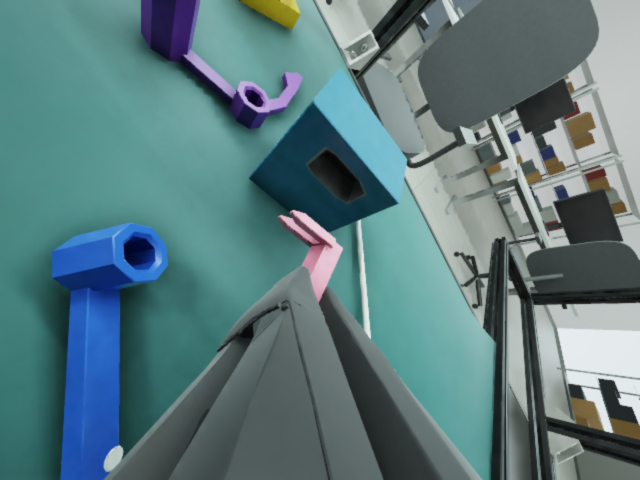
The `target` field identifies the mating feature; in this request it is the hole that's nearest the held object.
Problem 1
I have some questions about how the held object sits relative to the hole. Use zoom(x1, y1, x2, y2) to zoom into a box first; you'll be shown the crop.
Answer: zoom(230, 90, 450, 310)
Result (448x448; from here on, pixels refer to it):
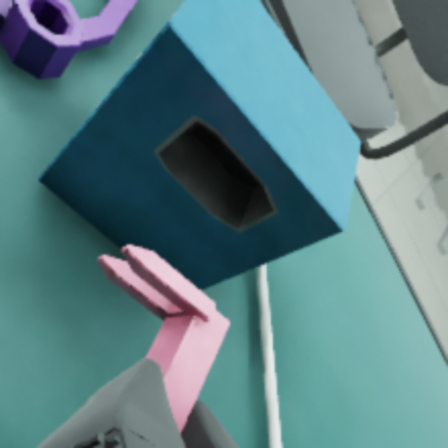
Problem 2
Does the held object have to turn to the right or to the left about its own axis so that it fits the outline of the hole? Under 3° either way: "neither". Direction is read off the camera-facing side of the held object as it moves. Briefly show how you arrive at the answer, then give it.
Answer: Across its leading end, its midline runs from (116, 244) to (214, 323)
Matched to the hole, that would run from (115, 245) to (215, 323)
So it's rolled about 1° to the right
Answer: neither
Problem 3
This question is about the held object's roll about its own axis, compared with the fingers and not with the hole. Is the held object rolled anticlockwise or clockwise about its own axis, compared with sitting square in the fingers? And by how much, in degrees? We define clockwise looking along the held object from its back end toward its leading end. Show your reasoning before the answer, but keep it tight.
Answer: Across its leading end, its midline runs from (116, 244) to (214, 323)
Square in the fingers, that would run from (115, 245) to (216, 323)
So it's rolled about 2° clockwise
Answer: Clockwise, 2°
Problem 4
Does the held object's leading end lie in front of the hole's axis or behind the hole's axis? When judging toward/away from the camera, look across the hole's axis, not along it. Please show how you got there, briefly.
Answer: Leading end at (168, 286), hole at (218, 181)
Gap along the axis ≈ 34.1 mm
Pushed straight in, it lands at (220, 173)
Its miss has a component of 7.6 px toward the viewer
Scale that way ≈ 3.51 px/mm
Offset = 7.6 / 3.51 = 2.2 mm
Answer: In front
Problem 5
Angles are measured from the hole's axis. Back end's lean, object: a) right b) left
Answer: b
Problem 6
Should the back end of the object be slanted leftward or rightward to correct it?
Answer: It should be slanted rightward.
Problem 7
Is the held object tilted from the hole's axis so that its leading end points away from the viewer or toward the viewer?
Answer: Toward
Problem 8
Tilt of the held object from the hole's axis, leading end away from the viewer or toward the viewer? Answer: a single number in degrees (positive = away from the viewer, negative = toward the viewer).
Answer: -11
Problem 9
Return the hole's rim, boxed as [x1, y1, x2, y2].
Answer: [161, 124, 272, 227]
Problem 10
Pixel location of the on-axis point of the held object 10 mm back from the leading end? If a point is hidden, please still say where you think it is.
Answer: (144, 333)
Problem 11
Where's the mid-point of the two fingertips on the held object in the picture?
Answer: (161, 390)
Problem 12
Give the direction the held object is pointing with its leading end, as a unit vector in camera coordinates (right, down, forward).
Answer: [0.42, -0.83, 0.38]
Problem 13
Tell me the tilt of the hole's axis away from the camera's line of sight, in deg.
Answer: 40°
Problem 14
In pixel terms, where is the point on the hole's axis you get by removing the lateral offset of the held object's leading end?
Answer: (167, 293)
